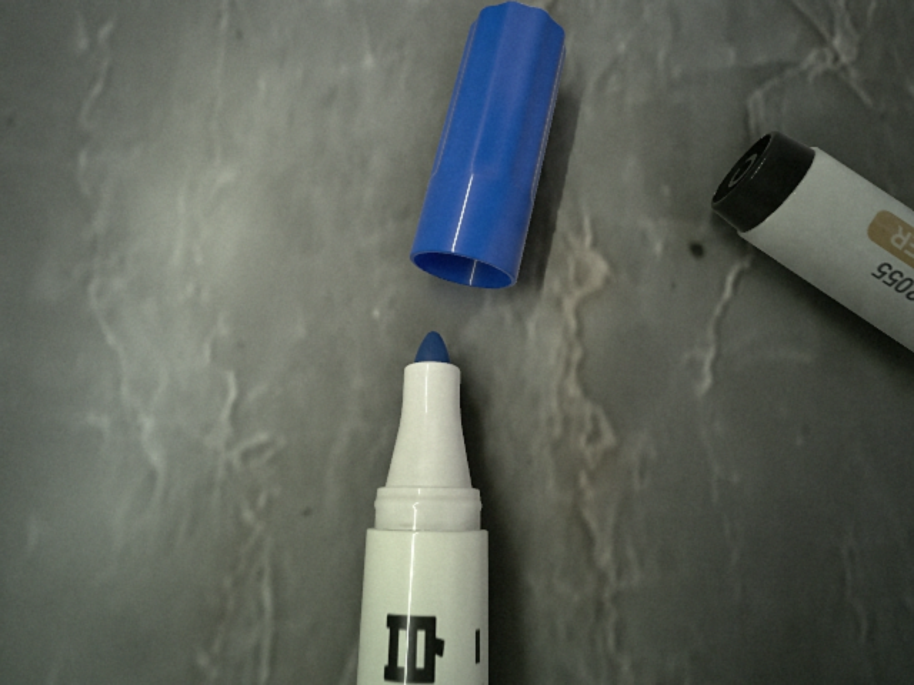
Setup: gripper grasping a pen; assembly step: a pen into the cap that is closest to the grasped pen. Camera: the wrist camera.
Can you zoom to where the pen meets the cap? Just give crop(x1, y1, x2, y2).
crop(230, 130, 650, 550)
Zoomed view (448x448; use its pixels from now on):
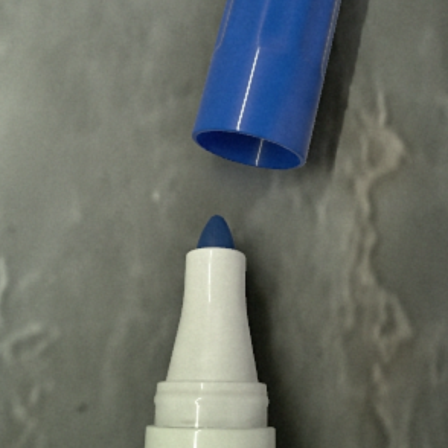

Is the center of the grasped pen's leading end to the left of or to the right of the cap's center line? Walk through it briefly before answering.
Leading end at [217, 215], cap at [248, 151]
Gap along the axis ≈ 8.5 mm
Pushed straight in, it lands at [233, 147]
Its miss has a component of 14.8 px to the left
Scale that way ≈ 8.3 px/mm
Offset = 14.8 / 8.3 = 1.8 mm
Answer: Left

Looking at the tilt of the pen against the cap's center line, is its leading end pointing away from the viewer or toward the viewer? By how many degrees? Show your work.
If it were straight, the pen would be seen about 81° from end-on
It's seen about 71° from end-on
Its tail end leans 81 - 71 = 10° toward the viewer, so its leading end points away from the viewer
Answer: Away, 10 degrees

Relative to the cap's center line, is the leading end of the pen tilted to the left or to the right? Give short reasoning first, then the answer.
Leading end at [217, 215]
20 mm back along its center line: [211, 390]
If it were straight, that would be at [175, 384]
The difference has a component of 36.0 px to the right
At about 9.0 px/mm, that's 36.0 / 9.0 = 4.0 mm
Its tail end leans asin(4.0 / 20) = 12° that way, so its leading end points to the left
Answer: Left
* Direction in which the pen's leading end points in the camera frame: [0.02, -0.95, 0.30]
